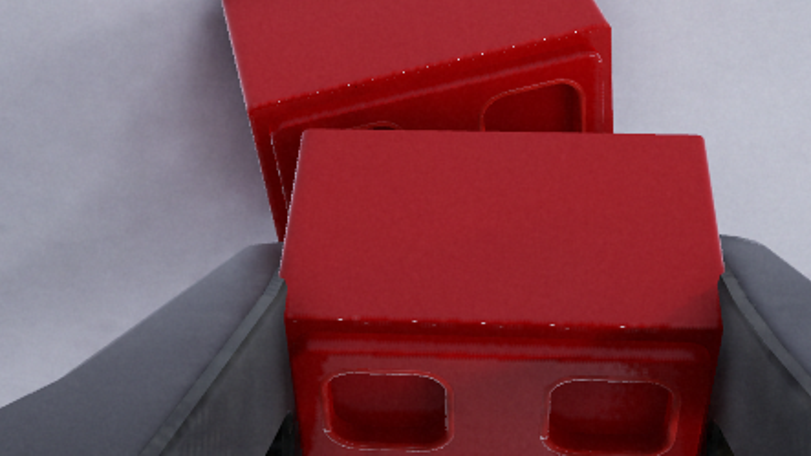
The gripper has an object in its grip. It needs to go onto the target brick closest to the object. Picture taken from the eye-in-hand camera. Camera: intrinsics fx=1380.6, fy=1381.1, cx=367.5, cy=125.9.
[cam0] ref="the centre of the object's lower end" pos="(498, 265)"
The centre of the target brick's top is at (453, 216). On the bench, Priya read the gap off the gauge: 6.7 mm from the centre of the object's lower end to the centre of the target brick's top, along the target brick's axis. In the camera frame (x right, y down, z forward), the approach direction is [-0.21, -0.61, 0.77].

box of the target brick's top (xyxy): [267, 50, 611, 361]
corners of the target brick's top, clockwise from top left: (267, 129), (606, 50), (611, 289), (320, 361)
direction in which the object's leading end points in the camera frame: [0.08, -0.67, 0.74]
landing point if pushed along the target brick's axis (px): (477, 213)
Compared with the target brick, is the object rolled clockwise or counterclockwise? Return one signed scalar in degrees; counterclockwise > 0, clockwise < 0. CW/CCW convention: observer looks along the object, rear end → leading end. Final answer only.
-4.3
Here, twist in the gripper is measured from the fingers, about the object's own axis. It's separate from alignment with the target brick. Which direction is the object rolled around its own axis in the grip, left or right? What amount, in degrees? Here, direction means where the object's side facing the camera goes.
left, 0.3°
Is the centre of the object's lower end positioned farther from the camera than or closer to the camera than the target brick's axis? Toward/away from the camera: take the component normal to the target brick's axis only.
farther
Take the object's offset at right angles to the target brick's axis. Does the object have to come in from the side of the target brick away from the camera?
Yes
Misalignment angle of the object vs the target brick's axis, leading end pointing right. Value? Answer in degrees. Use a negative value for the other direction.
16.8
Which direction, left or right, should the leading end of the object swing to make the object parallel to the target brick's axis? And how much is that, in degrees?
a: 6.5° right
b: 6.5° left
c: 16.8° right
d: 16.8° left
d
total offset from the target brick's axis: 2.2 mm
